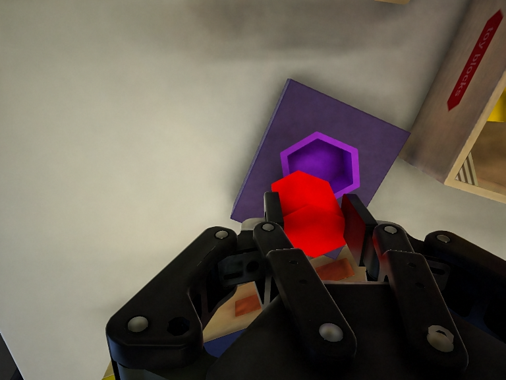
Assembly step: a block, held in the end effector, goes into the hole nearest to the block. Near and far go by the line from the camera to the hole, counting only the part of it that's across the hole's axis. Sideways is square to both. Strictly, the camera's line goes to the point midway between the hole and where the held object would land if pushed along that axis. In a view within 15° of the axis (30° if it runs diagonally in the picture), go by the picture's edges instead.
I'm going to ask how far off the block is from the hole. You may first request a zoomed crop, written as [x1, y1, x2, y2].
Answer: [220, 110, 390, 280]
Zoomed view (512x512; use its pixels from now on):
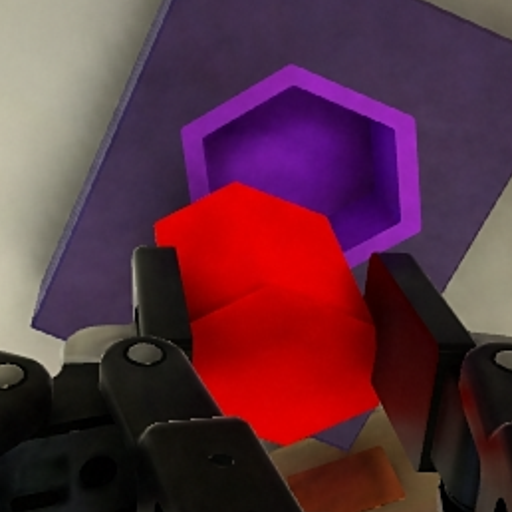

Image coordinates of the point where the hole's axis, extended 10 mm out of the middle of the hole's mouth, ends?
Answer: (310, 194)

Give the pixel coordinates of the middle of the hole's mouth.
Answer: (302, 180)

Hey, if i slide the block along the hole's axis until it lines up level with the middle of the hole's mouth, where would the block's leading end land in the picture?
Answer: (239, 238)

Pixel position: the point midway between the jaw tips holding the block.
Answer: (266, 290)

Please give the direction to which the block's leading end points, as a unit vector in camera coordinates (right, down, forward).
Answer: [-0.01, -0.50, 0.87]

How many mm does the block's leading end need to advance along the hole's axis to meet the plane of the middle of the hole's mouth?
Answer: 10.4 mm

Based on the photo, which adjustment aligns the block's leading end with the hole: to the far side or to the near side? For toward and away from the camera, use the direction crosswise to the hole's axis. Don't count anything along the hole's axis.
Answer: Near side

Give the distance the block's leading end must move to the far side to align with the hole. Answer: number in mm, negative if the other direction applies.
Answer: -6.4

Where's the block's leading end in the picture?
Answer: (244, 255)

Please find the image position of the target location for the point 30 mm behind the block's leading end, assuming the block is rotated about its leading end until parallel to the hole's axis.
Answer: (263, 313)

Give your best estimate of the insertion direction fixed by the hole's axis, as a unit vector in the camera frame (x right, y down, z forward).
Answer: [0.03, -0.34, 0.94]

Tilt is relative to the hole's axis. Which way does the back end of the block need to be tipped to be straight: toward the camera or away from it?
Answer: The back end needs to be tipped toward the camera.

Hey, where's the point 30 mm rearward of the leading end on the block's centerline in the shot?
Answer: (268, 338)
